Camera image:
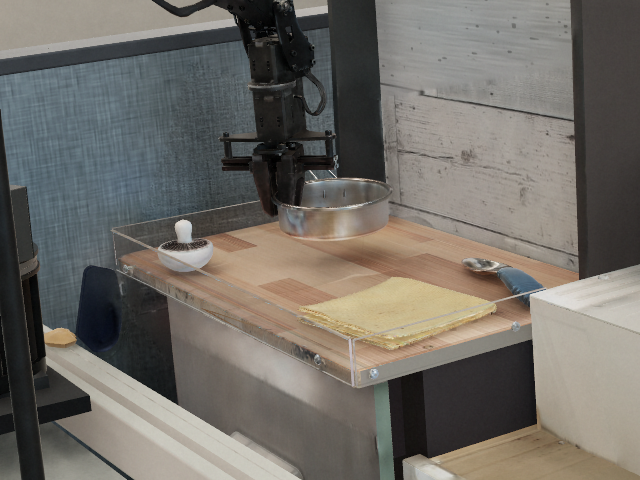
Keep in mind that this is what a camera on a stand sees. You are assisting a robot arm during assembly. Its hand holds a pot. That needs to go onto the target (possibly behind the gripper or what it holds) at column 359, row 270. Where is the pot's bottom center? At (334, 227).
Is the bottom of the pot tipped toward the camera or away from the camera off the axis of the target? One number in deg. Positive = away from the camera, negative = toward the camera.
1
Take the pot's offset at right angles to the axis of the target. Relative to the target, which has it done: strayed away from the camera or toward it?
away
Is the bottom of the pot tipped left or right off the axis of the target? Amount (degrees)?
left, 1°
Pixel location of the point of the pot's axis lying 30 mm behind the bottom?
(332, 191)
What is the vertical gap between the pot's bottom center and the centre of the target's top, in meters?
0.032 m
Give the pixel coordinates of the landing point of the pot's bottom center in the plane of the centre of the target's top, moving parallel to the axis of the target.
(337, 264)
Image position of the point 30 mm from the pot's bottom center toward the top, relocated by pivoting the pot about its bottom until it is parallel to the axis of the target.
(331, 190)
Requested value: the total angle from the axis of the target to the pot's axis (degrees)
1°
